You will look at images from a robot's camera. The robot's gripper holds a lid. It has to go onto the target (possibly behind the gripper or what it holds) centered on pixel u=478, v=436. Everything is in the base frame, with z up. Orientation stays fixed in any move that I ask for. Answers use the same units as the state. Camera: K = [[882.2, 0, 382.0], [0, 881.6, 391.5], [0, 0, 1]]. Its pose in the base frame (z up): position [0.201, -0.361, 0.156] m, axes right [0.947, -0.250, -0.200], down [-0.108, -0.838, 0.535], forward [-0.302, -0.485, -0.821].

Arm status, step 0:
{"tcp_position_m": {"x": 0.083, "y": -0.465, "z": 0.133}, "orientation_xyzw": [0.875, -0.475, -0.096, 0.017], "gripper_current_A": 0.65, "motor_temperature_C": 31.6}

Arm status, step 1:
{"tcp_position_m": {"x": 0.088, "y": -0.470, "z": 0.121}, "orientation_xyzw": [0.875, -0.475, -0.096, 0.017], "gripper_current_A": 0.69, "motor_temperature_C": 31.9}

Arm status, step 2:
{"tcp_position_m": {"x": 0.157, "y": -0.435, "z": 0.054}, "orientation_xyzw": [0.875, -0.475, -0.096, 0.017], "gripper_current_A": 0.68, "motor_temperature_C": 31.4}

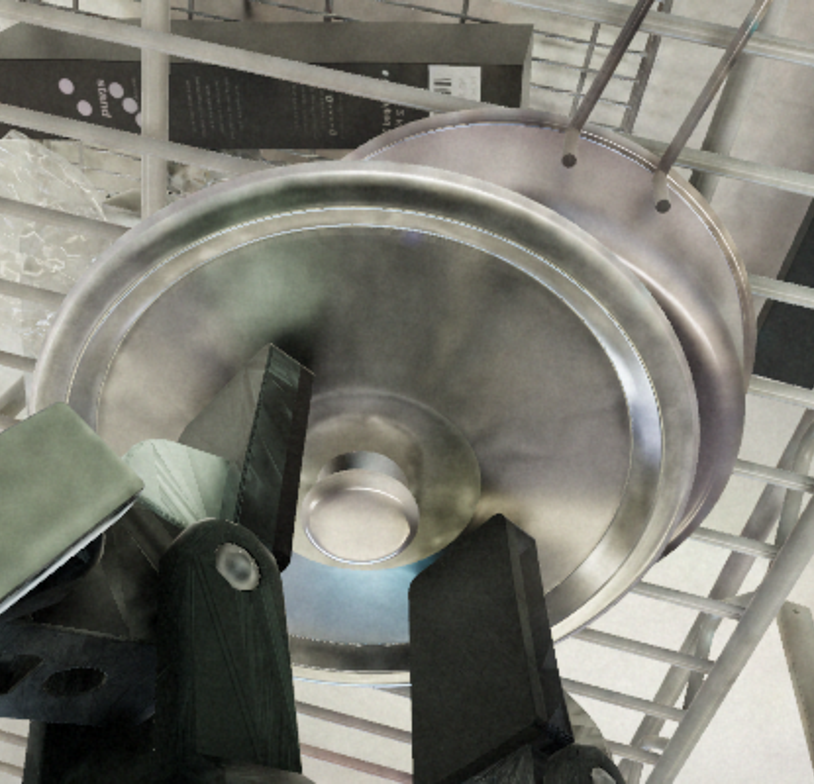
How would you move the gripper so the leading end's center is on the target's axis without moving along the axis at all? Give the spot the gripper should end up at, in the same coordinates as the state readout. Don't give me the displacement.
{"x": 0.171, "y": -0.446, "z": 0.054}
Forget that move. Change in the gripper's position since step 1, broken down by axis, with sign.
{"x": 0.069, "y": 0.035, "z": -0.067}
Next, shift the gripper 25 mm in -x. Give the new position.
{"x": 0.132, "y": -0.435, "z": 0.054}
